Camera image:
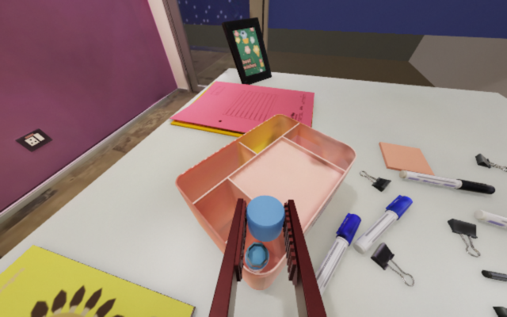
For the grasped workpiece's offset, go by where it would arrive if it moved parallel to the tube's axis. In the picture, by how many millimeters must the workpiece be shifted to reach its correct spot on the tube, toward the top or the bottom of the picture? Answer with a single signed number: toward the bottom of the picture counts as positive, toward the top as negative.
+8.2 mm

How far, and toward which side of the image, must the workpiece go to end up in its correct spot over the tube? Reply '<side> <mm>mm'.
left 5.7mm

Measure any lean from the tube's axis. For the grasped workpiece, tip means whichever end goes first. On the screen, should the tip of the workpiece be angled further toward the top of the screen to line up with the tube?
Yes

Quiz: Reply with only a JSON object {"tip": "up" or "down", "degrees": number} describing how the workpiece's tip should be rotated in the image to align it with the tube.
{"tip": "up", "degrees": 12}

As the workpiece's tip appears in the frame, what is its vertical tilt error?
Tip tilted down
